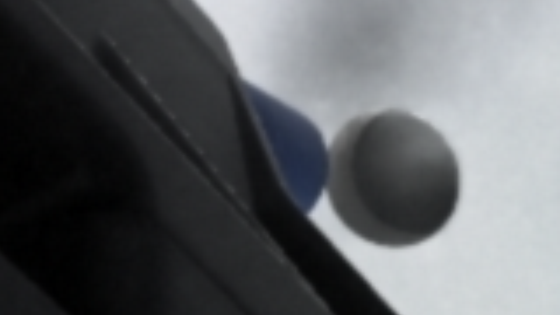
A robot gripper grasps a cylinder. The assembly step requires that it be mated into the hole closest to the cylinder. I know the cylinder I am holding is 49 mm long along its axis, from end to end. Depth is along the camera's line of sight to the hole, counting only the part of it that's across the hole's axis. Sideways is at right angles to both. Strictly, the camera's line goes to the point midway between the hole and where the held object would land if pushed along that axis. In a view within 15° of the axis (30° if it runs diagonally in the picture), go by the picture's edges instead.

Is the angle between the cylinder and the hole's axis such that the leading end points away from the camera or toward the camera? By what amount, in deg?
2° toward
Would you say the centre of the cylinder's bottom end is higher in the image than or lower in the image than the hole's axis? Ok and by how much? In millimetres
6.1 mm higher
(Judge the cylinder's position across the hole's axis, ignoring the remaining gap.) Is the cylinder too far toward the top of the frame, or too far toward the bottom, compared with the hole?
Too far toward the top
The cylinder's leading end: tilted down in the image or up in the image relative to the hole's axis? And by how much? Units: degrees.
20° down
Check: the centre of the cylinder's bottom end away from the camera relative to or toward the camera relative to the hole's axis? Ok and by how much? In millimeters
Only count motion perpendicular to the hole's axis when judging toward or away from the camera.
9.5 mm away
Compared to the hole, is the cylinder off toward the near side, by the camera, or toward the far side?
Toward the far side, 9.5 mm.
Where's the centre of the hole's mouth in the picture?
[390, 177]
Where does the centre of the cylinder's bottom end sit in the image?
[266, 170]
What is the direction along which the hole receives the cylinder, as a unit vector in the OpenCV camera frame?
[0.40, 0.02, 0.92]
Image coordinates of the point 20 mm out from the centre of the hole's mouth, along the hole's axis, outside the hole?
[349, 197]
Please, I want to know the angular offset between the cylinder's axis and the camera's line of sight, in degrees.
29
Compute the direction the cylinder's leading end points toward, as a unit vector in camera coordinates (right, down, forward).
[0.52, 0.32, 0.79]
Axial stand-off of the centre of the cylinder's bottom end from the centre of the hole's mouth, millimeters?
Hard to tell from nearly end-on: roughly 9 to 27 mm. A look from the side would settle it.
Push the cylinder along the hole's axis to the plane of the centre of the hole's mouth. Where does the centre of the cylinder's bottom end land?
[302, 158]
